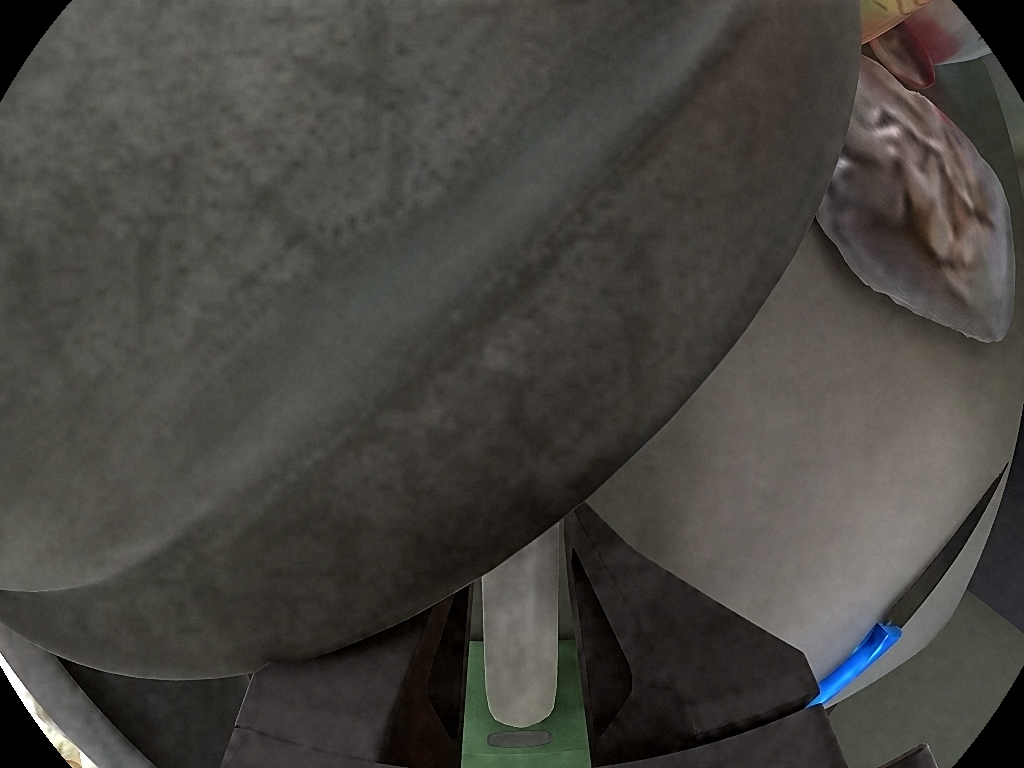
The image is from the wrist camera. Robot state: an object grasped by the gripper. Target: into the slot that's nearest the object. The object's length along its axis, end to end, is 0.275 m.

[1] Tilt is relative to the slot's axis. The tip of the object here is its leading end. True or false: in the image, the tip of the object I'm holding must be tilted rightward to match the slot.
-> False
